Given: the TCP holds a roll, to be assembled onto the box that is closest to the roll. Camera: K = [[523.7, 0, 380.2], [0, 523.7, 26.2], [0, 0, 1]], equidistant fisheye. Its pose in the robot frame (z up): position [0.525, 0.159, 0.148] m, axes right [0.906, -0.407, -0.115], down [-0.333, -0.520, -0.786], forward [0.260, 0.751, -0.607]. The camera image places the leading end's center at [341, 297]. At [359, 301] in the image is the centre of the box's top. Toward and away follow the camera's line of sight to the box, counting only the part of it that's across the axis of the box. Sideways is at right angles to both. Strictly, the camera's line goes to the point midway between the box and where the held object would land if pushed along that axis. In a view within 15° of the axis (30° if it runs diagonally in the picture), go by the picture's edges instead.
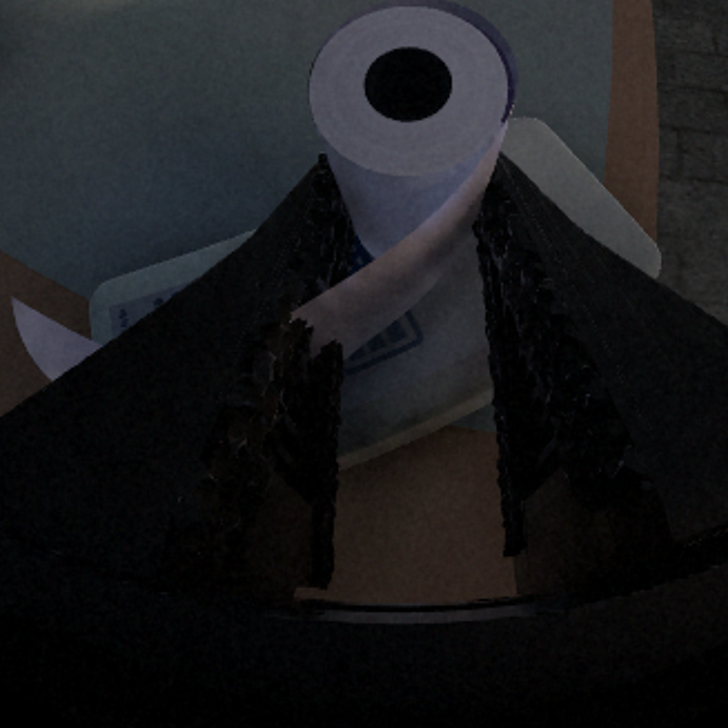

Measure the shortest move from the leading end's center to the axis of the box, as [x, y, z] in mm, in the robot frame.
[3.5, 3.7, 0.0]

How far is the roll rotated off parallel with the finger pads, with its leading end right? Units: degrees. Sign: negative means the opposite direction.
0

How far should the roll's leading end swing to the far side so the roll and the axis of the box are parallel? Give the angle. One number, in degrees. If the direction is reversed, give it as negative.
-14

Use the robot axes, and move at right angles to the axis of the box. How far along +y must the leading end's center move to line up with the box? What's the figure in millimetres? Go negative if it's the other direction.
4

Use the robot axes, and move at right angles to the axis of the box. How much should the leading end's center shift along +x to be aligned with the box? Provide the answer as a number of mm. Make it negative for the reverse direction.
4

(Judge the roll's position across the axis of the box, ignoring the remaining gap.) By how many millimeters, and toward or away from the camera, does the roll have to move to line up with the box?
4 mm away from the camera.

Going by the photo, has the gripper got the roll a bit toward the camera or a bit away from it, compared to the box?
A bit toward the camera, 4 mm.

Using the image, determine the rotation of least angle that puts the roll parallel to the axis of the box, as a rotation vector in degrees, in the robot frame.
[-14, 3, 0]
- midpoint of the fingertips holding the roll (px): [412, 174]
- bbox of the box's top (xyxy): [85, 107, 673, 507]
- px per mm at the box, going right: 4.2
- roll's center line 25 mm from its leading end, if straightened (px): [316, 243]
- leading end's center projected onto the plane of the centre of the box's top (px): [351, 319]
